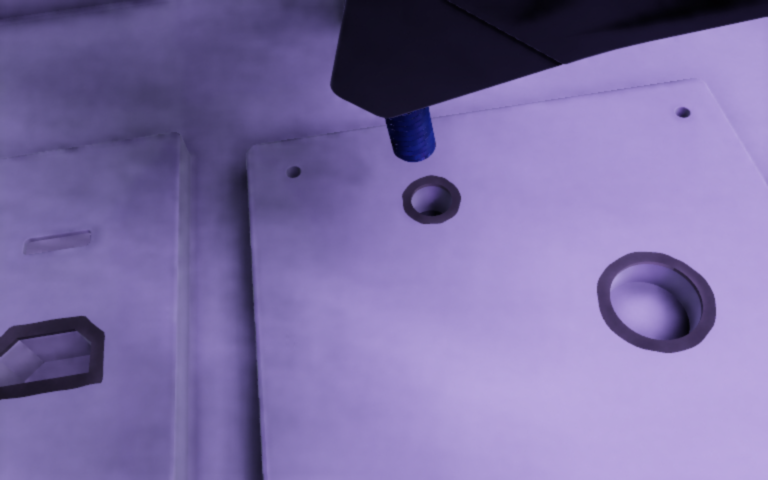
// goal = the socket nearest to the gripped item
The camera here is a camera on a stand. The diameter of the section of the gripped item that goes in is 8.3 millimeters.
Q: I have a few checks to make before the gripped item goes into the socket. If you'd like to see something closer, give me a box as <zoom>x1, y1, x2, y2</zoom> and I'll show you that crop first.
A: <zoom>340, 80, 540, 280</zoom>
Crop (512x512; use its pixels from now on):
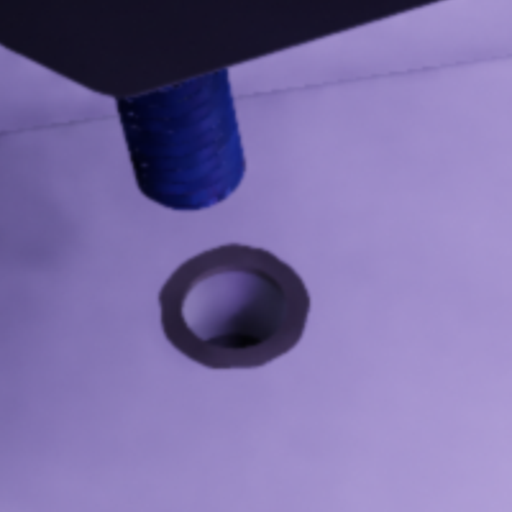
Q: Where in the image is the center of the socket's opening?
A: [234, 306]
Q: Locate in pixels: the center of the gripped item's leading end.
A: [191, 173]
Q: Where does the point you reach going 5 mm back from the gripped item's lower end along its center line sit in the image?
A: [180, 127]
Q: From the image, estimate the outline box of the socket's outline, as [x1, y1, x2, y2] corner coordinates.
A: [181, 264, 287, 348]
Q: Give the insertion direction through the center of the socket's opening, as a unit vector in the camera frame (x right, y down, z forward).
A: [0.05, 0.56, 0.83]
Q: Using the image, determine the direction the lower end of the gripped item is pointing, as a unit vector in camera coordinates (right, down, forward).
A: [0.19, 0.56, 0.81]
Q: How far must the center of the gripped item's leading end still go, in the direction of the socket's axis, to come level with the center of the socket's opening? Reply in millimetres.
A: 19.2 mm
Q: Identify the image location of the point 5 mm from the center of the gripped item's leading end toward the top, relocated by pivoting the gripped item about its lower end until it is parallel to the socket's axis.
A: [190, 127]
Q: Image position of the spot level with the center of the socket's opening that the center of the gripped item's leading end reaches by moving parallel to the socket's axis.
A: [195, 327]
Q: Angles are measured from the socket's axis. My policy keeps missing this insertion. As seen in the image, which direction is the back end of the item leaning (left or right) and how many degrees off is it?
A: Left, 8 degrees
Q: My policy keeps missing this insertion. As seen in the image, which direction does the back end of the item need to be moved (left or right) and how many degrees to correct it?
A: Right, 8 degrees
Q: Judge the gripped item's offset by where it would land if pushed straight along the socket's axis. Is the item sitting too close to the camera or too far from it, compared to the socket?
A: Too close
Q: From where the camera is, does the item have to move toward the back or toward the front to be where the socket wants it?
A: back
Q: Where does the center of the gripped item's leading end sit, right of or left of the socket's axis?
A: Left
